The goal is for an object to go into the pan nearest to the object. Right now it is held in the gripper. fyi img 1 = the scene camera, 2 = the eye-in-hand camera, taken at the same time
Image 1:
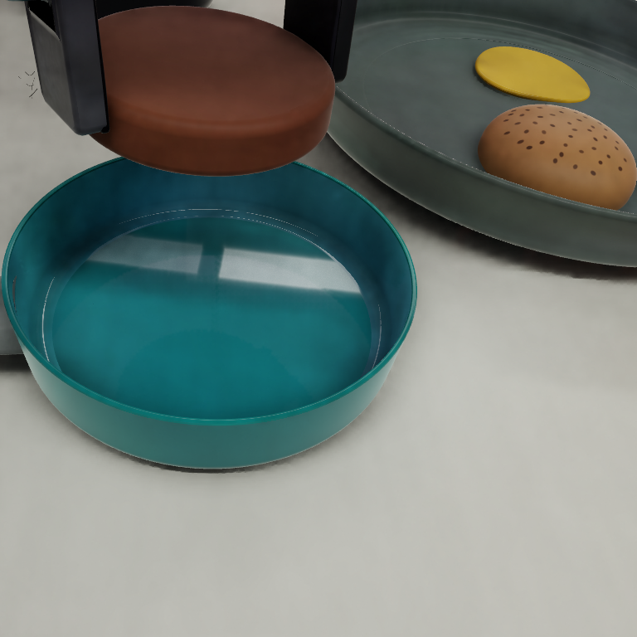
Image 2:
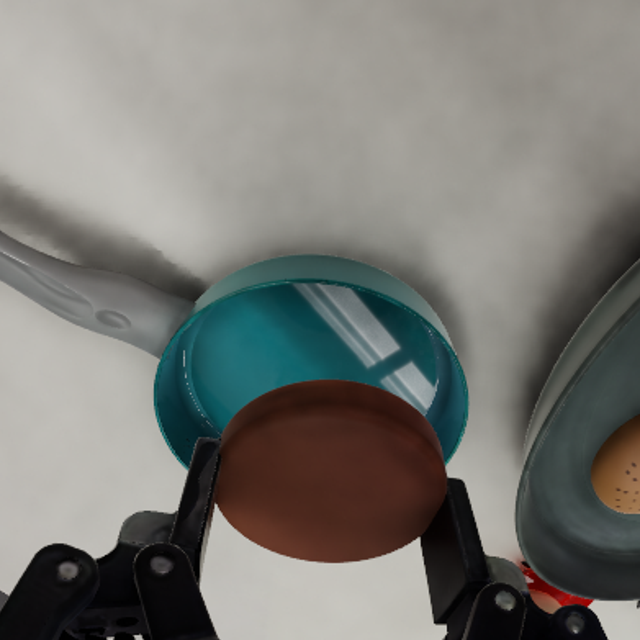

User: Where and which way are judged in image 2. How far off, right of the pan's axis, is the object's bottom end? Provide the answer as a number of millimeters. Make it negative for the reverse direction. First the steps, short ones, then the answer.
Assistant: Leading end at (331, 465), pan at (309, 423)
Gap along the axis ≈ 35.2 mm
Pushed straight in, it lands at (333, 388)
Its miss has a component of 22.2 px right
Scale that way ≈ 2.9 px/mm
Offset = 22.2 / 2.9 = 7.7 mm
So: +7.7
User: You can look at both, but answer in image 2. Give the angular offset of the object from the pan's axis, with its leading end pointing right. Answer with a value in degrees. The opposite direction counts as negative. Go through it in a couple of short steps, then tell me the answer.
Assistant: Leading end at (331, 465)
10 mm back along its center line: (330, 492)
If it were straight, that would be at (330, 492)
The difference has a component of 0.1 px left
At about 3.69 px/mm, that's 0.1 / 3.69 = 0.0 mm
Its rear end leans asin(0.0 / 10) = 0° that way
So: 0
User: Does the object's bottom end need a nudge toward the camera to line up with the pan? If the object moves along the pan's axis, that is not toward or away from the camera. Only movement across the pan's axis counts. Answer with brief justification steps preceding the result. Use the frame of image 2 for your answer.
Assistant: Image 2: leading end at (331, 465), pan at (309, 423)
Image 1: leading end at (204, 107), pan at (221, 255)
Let g be the gap along the axis, d the offset away from image 2's camera, and s the offset to the right in image 2
s ≈ 7.7 mm
In image 2 it looks 11.6 mm out along the axis: 0.68 g + 0.74 d - 0.02 s = 11.6
In image 1 it looks 37.8 mm out along the axis: 0.75 g - 0.48 d + 0.45 s = 37.8
Solving: g = 35.2 mm, d = -16.5 mm
So: No
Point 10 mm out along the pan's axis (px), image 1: (222, 227)
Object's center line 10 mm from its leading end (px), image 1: (205, 70)
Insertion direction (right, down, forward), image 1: [-0.14, 0.68, 0.72]
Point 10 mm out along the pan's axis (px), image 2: (307, 443)
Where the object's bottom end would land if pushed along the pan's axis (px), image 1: (203, 216)
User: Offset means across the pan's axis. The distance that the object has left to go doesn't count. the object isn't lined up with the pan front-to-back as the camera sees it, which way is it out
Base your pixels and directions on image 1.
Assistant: back, away from the camera
